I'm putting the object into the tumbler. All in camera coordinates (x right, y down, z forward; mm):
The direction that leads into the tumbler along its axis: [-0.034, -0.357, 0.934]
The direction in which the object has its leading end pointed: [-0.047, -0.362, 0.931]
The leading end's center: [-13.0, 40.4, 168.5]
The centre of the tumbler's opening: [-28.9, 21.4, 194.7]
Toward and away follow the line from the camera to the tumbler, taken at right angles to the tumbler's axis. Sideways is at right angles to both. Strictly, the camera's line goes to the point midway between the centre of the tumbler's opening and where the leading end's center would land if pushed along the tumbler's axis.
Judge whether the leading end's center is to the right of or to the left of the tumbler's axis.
Right

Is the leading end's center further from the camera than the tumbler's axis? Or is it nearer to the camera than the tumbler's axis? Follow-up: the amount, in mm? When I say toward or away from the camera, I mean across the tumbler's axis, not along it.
Further, 5.9 mm

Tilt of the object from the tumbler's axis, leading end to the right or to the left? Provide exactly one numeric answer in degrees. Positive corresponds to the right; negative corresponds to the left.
-1
